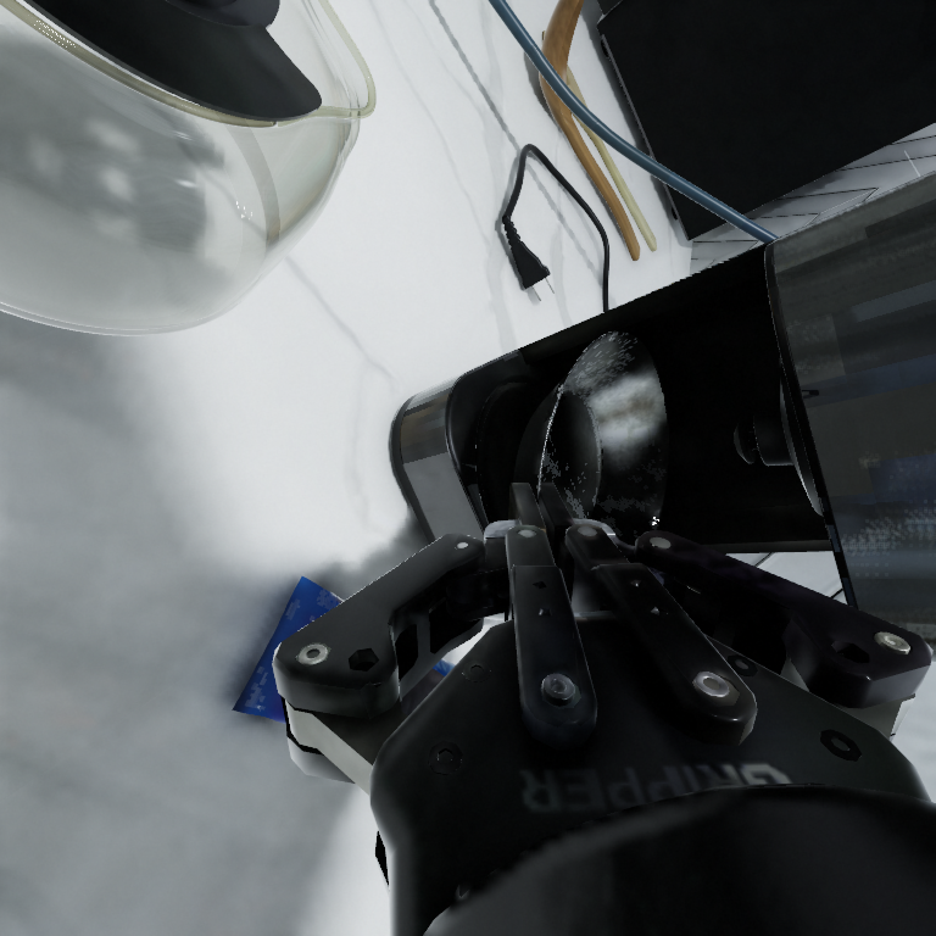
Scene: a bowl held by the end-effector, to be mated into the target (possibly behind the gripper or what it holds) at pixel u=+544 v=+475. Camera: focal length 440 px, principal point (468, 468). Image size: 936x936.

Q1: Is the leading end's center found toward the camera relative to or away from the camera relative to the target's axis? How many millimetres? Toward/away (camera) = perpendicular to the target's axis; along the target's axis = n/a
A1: toward, 20.3 mm

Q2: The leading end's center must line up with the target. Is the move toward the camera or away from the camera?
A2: away

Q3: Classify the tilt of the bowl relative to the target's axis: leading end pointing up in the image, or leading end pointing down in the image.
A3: up

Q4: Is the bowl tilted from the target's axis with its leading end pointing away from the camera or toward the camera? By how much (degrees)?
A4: away, 1.6 degrees

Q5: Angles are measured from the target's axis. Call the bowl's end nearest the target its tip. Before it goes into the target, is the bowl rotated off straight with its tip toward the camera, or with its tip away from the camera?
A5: It's rotated with its tip away from the camera.
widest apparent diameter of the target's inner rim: 208 px
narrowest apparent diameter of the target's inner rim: 113 px
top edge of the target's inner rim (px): (525, 376)
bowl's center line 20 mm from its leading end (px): (599, 480)
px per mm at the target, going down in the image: 1.7
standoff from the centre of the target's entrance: 23.4 mm
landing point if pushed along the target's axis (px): (525, 482)
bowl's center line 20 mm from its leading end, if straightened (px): (599, 469)
